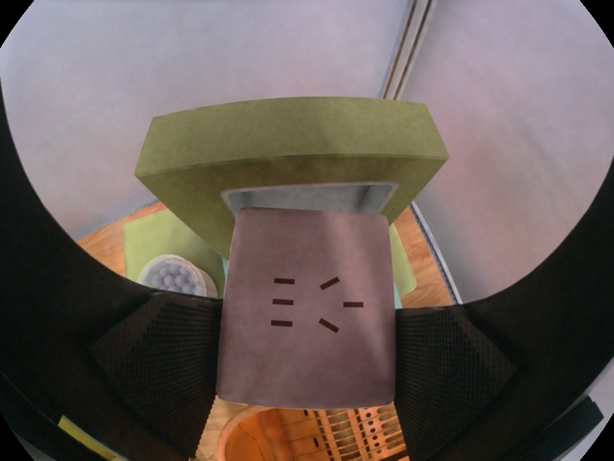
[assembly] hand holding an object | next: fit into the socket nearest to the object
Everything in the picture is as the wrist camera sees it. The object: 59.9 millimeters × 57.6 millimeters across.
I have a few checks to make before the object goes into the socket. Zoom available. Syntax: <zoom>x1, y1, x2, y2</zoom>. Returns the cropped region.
<zoom>110, 81, 490, 461</zoom>
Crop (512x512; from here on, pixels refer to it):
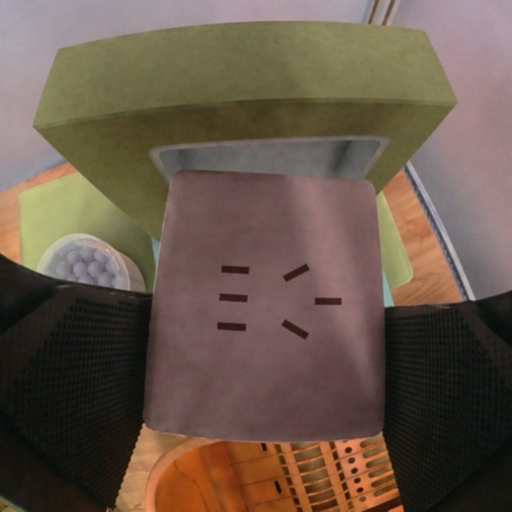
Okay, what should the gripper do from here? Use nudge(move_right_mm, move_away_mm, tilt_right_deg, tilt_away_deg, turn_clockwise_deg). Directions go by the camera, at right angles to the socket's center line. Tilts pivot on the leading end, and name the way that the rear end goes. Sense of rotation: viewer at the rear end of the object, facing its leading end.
nudge(0.3, -3.7, 6, 6, -1)
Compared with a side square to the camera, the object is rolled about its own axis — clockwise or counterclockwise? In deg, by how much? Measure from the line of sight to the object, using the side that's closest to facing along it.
2.1° clockwise
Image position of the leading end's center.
(270, 210)
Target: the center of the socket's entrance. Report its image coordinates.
(268, 186)
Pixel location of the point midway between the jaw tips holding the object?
(266, 302)
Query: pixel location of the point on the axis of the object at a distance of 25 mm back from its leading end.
(267, 279)
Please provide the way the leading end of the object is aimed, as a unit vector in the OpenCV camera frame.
[0.04, -0.90, 0.43]
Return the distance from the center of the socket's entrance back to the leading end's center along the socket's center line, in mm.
7.7
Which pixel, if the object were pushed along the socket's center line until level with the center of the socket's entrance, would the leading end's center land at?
(268, 190)
